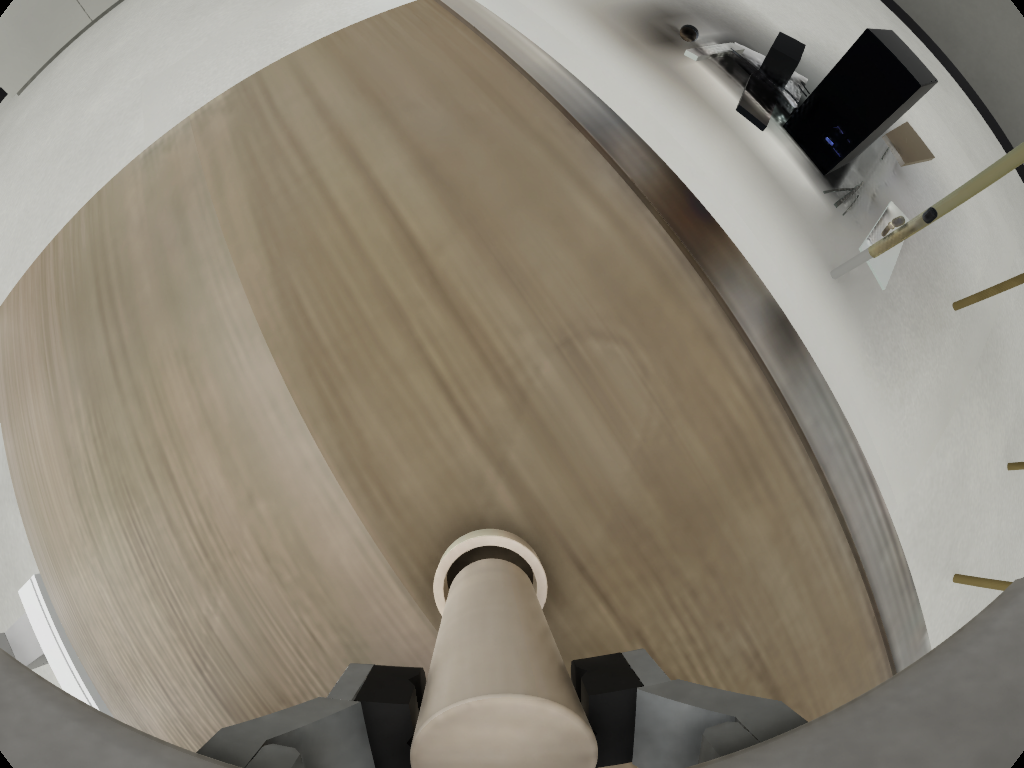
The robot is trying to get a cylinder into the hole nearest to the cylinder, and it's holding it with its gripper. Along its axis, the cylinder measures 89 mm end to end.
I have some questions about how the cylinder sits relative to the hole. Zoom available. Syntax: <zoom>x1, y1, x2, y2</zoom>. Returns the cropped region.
<zoom>270, 438, 600, 768</zoom>
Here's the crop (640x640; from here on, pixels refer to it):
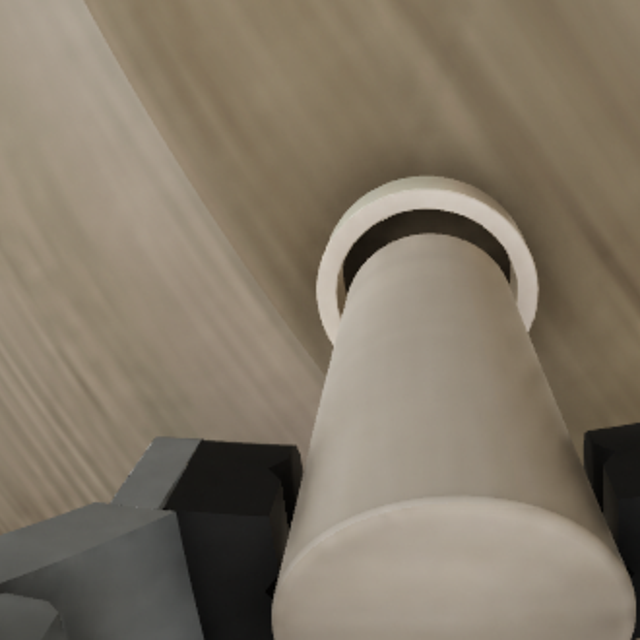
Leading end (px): (429, 311)
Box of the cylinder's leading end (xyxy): [346, 232, 512, 384]
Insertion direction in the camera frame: [-0.06, 0.17, 0.98]
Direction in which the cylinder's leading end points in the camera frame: [-0.06, 0.15, 0.99]
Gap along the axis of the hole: 4.1 mm
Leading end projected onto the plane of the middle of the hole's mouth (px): (429, 303)

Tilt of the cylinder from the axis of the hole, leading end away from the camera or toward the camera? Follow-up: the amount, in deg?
Toward, 1°

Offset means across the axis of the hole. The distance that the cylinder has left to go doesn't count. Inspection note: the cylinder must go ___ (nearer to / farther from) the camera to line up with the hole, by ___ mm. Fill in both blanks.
Nearer to, 1.7 mm

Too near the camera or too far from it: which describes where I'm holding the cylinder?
Too far from it.
